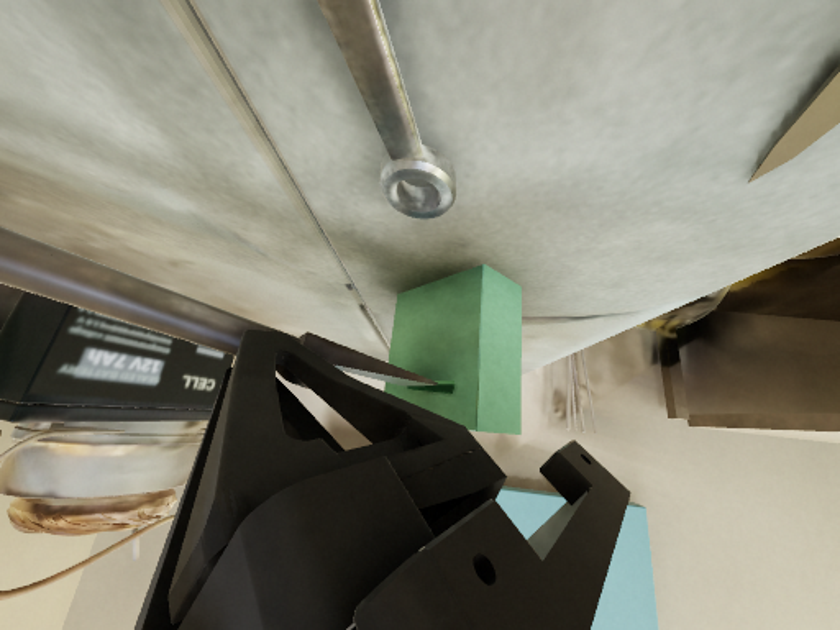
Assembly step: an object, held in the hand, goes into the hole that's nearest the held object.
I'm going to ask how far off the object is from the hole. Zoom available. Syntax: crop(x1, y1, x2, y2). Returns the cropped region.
crop(170, 170, 550, 550)
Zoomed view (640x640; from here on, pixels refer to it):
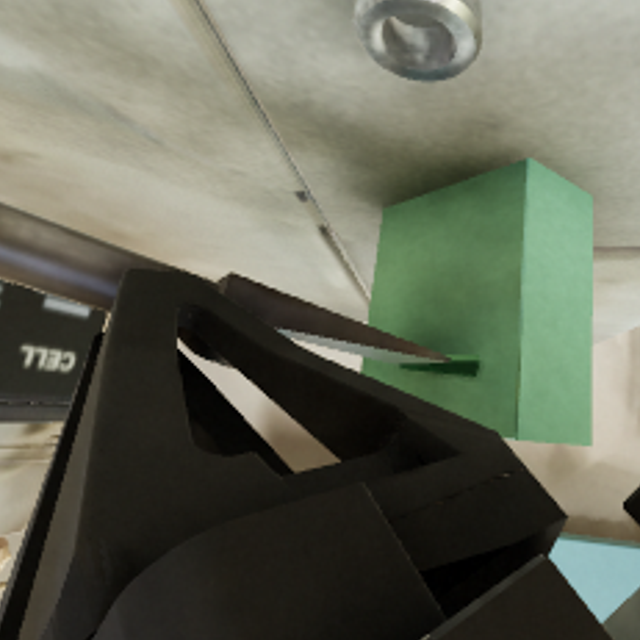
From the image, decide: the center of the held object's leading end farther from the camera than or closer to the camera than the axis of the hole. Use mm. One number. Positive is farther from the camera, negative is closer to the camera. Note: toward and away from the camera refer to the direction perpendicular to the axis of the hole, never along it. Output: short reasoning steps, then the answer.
Leading end at (419, 361), hole at (436, 365)
Gap along the axis ≈ 3.2 mm
Pushed straight in, it lands at (427, 363)
Its miss has a component of 9.0 px farther from the camera
Scale that way ≈ 2.32 px/mm
Offset = 9.0 / 2.32 = 3.9 mm
Final answer: 3.9
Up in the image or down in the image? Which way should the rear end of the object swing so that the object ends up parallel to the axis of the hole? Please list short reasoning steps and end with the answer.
Leading end at (419, 361)
50 mm back along its center line: (252, 307)
If it were straight, that would be at (256, 331)
The difference has a component of 23.2 px up in the image
At about 4.31 px/mm, that's 23.2 / 4.31 = 5.4 mm
Its rear end leans asin(5.4 / 50) = 6° that way, so its leading end points down in the image
Final answer: down
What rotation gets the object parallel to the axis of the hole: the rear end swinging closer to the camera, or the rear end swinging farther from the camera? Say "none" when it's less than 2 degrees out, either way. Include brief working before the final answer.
If it were straight, the object would be seen about 49° from end-on
It's seen about 59° from end-on
Its rear end leans 59 - 49 = 10° farther from the camera, so its leading end points closer to the camera
Final answer: closer
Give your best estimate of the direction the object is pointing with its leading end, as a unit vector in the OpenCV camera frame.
[0.82, 0.37, 0.45]
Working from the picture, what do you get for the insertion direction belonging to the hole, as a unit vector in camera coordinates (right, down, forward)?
[0.75, 0.28, 0.61]
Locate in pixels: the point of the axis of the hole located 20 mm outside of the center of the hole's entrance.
(380, 354)
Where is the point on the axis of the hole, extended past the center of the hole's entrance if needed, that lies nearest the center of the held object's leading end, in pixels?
(428, 363)
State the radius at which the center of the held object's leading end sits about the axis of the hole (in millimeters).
3.9 mm
